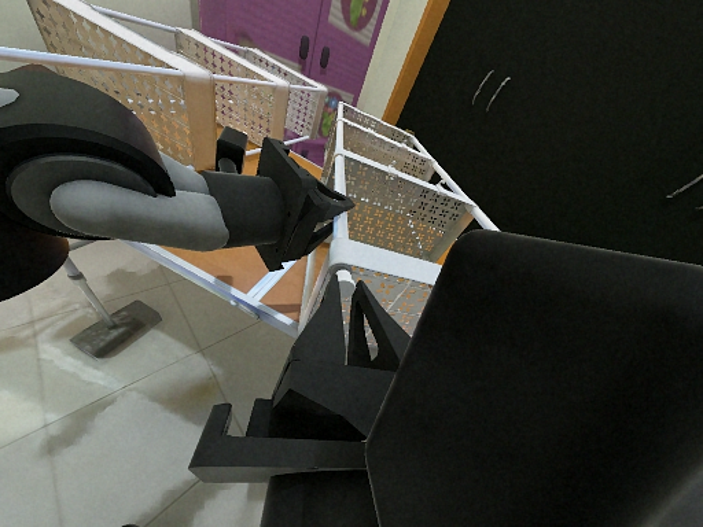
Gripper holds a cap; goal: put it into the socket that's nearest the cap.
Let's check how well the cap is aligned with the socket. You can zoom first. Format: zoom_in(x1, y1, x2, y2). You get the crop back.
zoom_in(280, 220, 420, 360)
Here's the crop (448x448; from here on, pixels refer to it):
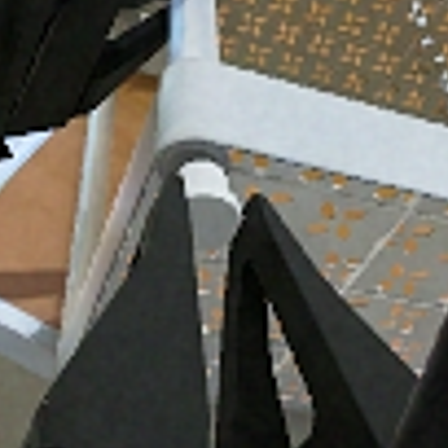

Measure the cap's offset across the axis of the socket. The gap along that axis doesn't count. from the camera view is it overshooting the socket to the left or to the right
to the right

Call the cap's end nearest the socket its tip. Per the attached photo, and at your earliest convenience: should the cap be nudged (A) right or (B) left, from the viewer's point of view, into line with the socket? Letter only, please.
B

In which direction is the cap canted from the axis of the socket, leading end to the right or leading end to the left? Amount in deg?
Left, 1°

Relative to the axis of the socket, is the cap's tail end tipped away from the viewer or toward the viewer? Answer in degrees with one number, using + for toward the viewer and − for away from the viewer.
7
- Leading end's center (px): [200, 179]
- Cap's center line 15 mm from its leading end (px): [201, 221]
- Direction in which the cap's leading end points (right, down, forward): [-0.05, -0.60, 0.80]
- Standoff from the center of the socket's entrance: 3 mm
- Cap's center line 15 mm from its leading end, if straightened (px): [200, 227]
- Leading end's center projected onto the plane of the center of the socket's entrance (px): [200, 169]
